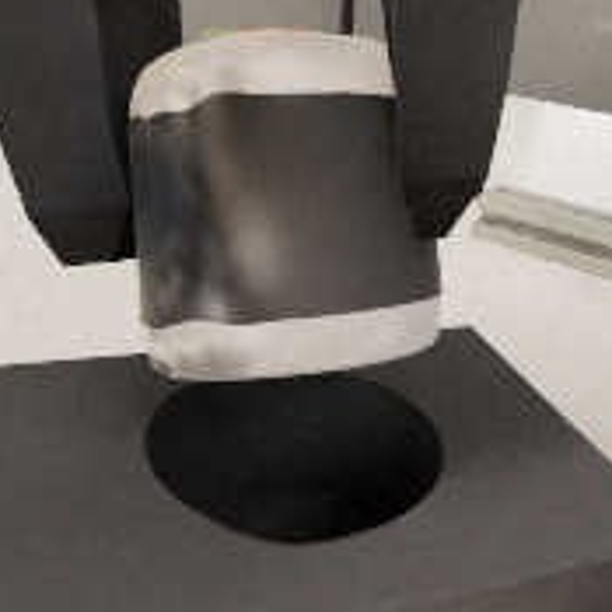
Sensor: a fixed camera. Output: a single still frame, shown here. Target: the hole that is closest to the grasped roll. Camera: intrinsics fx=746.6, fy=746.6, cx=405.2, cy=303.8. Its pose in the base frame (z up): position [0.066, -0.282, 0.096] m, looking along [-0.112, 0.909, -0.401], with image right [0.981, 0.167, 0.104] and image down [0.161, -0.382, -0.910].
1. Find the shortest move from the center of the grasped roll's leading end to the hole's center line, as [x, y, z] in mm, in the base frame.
[0.0, 0.5, 0.0]
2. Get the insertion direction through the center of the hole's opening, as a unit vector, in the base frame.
[0.00, 0.00, -1.00]
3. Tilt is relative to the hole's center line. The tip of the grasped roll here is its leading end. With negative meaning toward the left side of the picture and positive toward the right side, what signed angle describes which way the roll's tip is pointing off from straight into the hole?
+9°
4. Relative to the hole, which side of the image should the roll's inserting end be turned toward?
Left
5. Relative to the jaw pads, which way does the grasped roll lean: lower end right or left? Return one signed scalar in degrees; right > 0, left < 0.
0
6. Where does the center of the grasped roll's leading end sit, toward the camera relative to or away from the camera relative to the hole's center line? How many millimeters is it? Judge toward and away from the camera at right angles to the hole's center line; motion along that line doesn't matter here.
toward, 0.5 mm
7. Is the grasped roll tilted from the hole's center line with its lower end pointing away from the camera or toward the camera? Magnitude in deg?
toward, 20°
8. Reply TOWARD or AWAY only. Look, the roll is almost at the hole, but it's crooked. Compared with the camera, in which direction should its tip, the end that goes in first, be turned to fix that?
AWAY
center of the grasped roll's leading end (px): [297, 354]
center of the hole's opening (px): [294, 437]
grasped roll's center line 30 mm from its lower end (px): [269, 100]
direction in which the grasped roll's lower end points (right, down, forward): [0.10, 0.99, 0.09]
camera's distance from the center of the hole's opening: 9.7 cm
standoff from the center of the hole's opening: 12.3 mm
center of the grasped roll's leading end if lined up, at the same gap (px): [298, 352]
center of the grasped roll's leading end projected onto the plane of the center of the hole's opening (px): [293, 440]
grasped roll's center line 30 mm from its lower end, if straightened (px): [310, 98]
